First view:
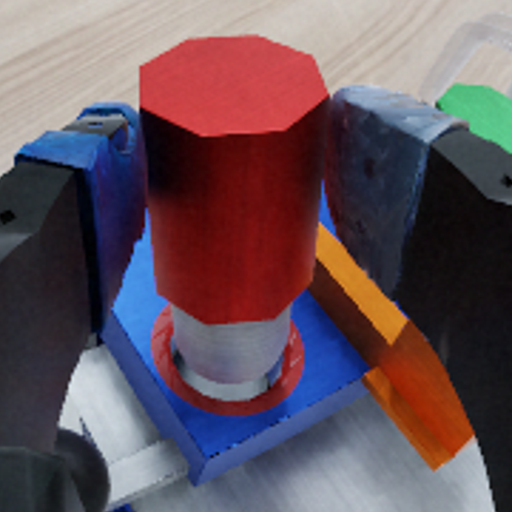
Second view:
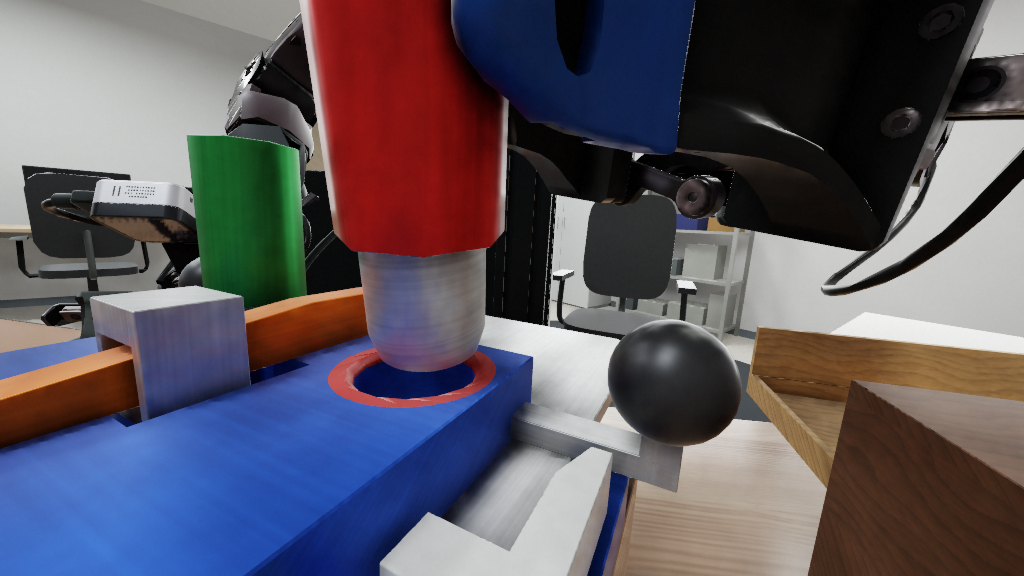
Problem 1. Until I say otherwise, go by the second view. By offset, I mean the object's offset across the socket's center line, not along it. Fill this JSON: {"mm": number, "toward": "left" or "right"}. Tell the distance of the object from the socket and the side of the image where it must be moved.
{"mm": 2.6, "toward": "left"}
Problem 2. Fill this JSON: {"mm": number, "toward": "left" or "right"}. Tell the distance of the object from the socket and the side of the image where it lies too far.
{"mm": 2.6, "toward": "right"}
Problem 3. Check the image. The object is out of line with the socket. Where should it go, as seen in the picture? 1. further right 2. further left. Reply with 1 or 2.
2
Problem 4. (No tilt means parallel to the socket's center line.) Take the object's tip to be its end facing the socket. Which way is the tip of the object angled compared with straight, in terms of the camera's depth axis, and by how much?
Away from the camera, 12°
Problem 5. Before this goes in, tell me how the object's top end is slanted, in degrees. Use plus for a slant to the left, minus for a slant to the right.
+3°
